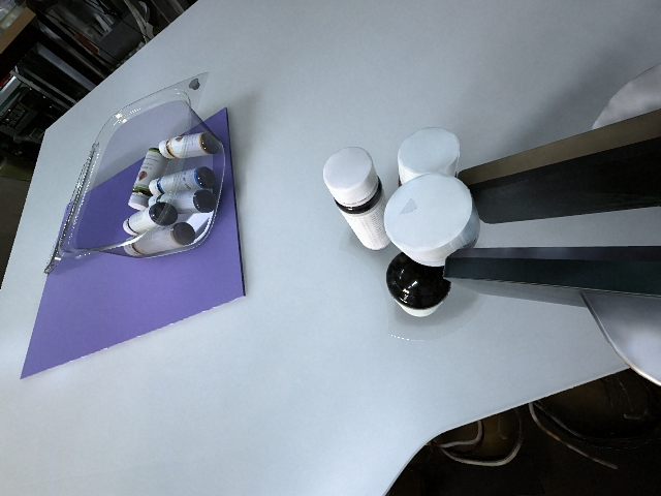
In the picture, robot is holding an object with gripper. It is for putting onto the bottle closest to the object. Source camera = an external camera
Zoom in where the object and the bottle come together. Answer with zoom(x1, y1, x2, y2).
zoom(340, 160, 510, 330)
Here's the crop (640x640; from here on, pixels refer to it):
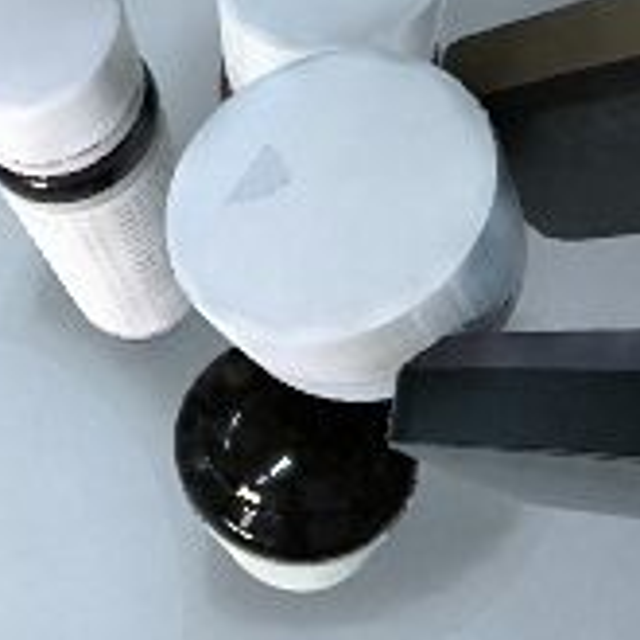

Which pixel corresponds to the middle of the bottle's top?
(289, 423)

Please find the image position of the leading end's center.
(363, 265)

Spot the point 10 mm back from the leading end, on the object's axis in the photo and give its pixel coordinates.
(327, 213)

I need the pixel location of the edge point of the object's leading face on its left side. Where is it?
(226, 272)

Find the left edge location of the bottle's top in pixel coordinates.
(198, 413)

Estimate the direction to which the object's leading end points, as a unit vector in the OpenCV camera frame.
[0.59, 0.30, 0.75]

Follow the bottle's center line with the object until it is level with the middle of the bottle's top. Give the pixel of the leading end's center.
(352, 326)

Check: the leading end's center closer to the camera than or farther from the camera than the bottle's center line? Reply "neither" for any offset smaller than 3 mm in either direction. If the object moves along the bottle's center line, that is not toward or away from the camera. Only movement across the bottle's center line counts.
farther

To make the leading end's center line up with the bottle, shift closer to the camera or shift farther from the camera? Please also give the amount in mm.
9.6 mm closer

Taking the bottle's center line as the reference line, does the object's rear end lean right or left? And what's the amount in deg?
16° left

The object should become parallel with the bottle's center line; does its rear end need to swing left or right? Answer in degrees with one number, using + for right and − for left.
16
